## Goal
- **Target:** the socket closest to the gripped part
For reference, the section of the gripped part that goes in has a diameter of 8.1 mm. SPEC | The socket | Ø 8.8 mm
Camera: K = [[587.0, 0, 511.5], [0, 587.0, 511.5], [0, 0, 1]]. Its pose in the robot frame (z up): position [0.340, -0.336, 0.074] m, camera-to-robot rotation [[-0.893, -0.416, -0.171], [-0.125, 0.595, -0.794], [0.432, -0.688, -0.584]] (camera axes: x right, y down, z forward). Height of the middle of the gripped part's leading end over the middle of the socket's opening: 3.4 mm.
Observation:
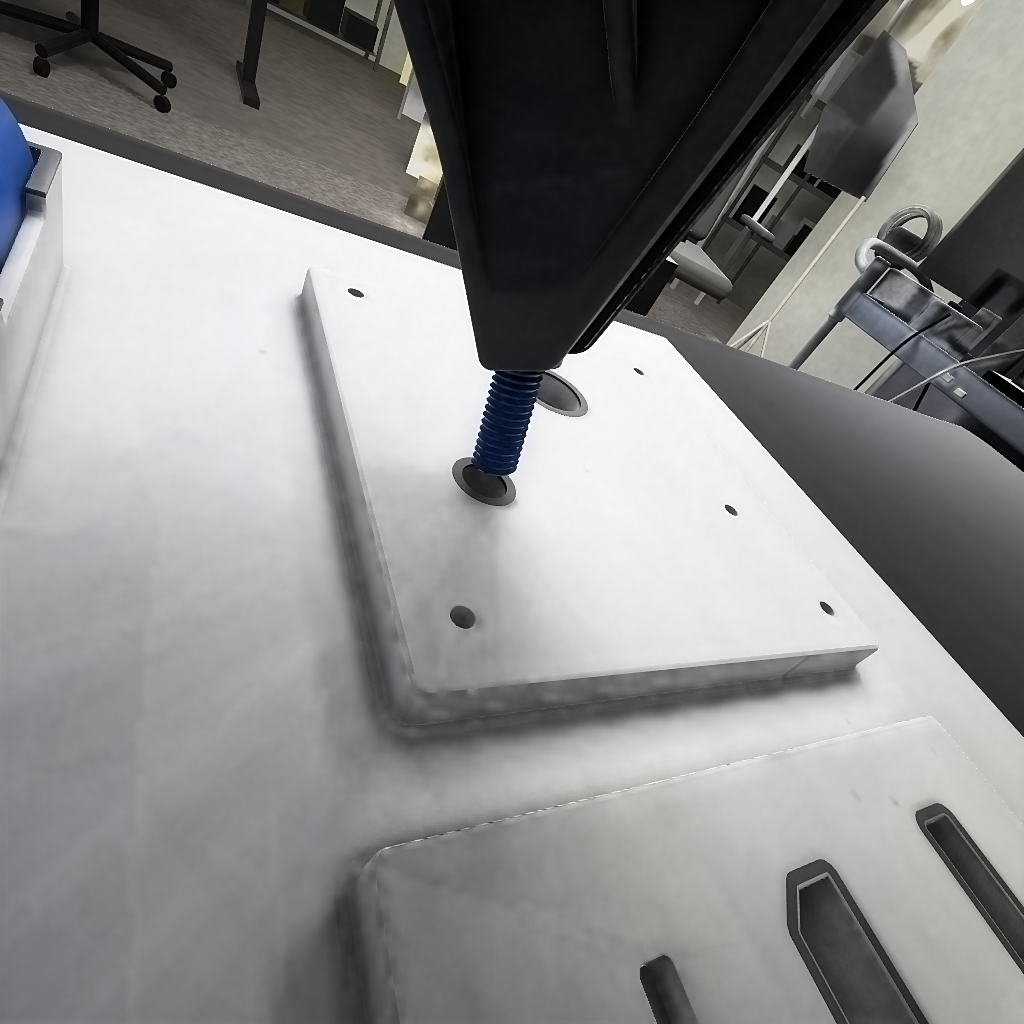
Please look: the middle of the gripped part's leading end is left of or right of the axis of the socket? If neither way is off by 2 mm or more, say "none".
none
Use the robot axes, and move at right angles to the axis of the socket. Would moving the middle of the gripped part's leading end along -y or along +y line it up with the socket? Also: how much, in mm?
+y, 0.4 mm
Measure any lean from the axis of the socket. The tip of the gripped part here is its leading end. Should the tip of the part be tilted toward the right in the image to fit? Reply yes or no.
no
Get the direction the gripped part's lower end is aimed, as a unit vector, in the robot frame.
[-0.21, 0.15, -0.97]
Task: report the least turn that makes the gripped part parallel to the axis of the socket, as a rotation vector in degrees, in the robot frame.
[-8, -12, 0]
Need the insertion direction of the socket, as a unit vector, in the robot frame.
[0.00, 0.00, -1.00]
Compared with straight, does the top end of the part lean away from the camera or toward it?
away
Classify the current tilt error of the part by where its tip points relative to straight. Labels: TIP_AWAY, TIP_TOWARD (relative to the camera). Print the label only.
TIP_TOWARD
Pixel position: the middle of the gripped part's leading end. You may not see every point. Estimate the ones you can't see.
(493, 466)
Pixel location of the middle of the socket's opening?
(484, 480)
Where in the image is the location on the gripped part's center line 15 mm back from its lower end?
(514, 386)
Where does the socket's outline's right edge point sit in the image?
(506, 492)
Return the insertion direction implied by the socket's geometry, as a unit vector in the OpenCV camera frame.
[-0.43, 0.69, 0.58]
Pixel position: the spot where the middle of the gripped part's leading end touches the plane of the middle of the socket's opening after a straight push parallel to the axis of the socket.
(485, 479)
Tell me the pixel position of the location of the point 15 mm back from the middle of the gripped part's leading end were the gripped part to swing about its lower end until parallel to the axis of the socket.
(531, 398)
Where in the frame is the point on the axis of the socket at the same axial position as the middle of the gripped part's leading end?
(492, 466)
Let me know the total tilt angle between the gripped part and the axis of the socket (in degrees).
15°
